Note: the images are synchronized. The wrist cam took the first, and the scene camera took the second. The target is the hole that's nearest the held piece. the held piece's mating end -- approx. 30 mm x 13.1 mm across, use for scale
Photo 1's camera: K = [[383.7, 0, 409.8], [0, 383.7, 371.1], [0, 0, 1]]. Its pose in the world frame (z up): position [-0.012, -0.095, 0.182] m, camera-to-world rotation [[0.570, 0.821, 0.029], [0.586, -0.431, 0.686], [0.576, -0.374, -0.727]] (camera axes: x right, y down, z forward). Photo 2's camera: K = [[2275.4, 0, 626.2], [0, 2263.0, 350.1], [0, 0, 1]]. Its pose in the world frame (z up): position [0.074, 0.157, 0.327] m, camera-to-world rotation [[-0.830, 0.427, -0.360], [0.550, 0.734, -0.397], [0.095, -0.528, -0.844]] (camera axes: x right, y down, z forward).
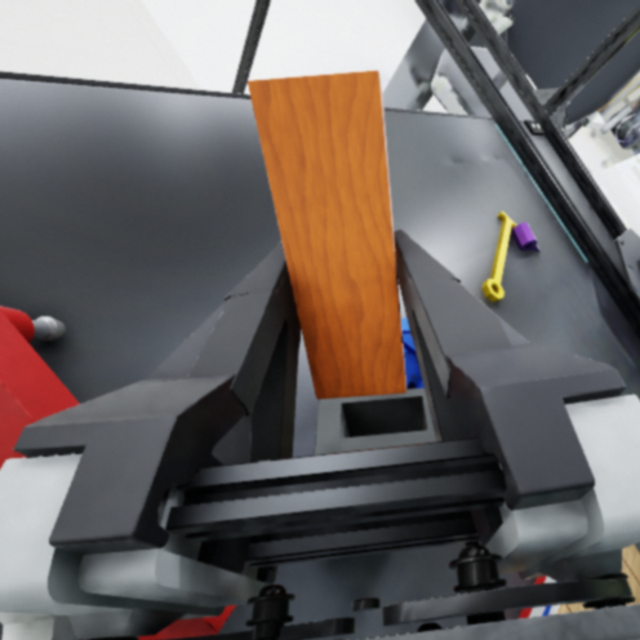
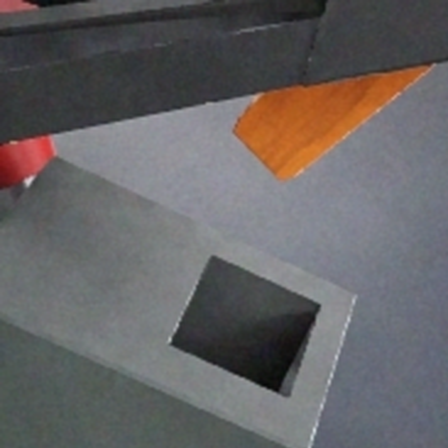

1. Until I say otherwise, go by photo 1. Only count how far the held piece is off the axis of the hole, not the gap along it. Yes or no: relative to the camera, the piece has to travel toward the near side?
No
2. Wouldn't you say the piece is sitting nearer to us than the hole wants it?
Yes
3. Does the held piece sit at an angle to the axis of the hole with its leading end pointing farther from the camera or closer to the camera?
Closer
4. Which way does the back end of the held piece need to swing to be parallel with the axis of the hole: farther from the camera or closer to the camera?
Closer
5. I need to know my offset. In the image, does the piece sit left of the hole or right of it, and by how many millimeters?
Left of it, 6 mm
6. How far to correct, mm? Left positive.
-6 mm
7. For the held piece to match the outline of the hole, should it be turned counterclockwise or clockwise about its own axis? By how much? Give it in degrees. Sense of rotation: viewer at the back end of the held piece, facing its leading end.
Counterclockwise, 3°
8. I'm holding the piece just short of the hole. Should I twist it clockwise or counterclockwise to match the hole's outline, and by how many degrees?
Counterclockwise, 3 degrees.
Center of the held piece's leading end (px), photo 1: (362, 390)
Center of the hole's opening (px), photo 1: (382, 416)
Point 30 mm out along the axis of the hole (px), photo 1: (376, 364)
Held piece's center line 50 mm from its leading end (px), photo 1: (341, 237)
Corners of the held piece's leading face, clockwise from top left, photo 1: (322, 386), (406, 380), (406, 394), (316, 400)
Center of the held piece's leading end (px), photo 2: (275, 129)
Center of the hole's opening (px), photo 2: (248, 323)
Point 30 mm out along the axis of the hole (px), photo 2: (336, 141)
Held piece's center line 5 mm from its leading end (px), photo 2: (301, 105)
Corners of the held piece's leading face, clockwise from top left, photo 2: (268, 77), (318, 128), (283, 185), (228, 129)
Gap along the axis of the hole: 26 mm
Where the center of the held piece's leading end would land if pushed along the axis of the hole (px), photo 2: (202, 285)
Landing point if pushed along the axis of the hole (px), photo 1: (370, 433)
